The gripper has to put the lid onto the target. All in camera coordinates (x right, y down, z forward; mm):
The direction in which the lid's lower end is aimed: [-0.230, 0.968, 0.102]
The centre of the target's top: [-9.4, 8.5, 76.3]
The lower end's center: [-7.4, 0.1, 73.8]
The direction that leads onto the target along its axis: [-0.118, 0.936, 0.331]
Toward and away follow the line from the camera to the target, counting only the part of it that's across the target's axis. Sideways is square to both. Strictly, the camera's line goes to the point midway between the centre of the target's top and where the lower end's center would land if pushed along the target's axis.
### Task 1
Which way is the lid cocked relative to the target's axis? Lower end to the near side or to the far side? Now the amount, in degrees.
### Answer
13 degrees to the near side

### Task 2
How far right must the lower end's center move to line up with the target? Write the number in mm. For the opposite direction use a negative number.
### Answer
-0.9

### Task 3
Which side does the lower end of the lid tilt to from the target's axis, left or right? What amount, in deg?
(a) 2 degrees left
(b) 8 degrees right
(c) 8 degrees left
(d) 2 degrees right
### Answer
c

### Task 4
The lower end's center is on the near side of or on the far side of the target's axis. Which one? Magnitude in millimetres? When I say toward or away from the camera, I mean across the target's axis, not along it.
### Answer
0.3 mm to the far side
